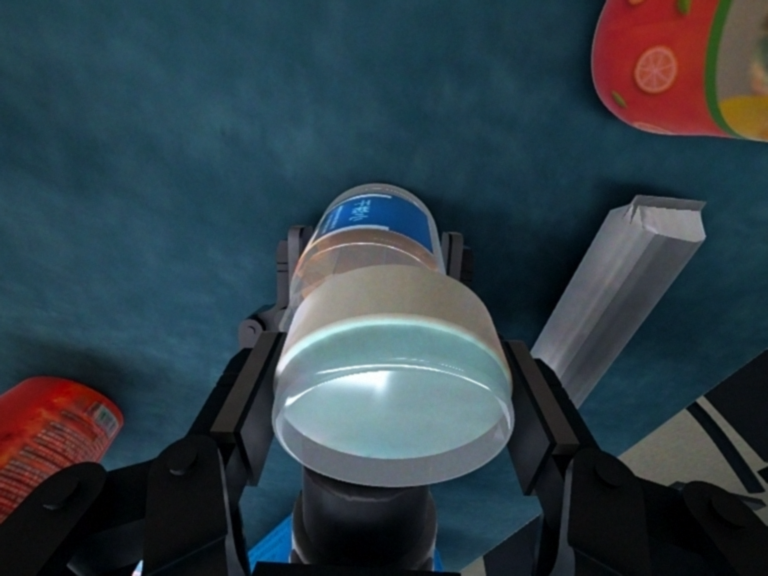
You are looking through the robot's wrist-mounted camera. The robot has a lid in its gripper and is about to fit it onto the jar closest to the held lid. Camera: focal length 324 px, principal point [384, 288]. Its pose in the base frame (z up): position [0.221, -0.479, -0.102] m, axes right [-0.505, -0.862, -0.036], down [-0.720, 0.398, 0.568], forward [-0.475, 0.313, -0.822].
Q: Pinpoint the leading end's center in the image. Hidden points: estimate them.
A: [391, 346]
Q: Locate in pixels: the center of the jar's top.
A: [365, 343]
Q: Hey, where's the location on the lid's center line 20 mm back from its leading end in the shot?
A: [391, 398]
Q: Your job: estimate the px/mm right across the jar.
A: 2.8
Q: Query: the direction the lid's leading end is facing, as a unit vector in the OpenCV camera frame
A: [0.01, -0.61, 0.79]
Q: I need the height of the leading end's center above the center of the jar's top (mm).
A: 4.1
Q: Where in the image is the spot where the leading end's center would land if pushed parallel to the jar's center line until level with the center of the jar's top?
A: [391, 338]
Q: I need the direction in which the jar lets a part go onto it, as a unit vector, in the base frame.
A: [0.00, 0.00, -1.00]
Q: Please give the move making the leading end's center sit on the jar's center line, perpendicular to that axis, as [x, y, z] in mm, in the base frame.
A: [2.2, 9.6, 0.0]
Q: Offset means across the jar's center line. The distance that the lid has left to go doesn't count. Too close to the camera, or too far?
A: Too close.
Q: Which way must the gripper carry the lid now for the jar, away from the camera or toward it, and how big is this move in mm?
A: Away from the camera, 3.5 mm.
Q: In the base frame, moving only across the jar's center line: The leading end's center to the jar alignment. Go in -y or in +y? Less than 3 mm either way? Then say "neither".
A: +y
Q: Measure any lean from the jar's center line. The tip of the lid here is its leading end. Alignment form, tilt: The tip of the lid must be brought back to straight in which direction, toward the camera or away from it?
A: The tip must be brought back 3° away from the camera.
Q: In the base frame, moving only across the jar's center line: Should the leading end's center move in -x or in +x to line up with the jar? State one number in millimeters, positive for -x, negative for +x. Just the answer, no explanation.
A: -2.2
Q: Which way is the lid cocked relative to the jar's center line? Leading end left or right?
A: left
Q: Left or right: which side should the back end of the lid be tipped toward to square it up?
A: Left
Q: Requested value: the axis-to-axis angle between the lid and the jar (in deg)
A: 3
